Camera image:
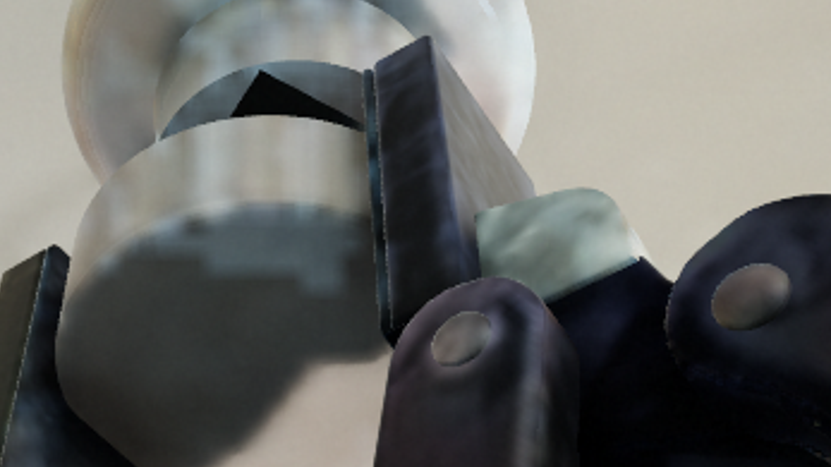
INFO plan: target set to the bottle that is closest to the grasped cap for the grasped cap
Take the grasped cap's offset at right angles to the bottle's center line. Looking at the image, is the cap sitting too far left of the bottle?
Yes
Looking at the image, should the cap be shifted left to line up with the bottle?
No
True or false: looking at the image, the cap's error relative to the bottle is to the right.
False
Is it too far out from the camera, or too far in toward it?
Too far out from the camera, 3.7 mm.
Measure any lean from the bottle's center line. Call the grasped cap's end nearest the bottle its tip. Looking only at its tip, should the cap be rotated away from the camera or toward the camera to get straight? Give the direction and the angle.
Away from the camera, 4.8°
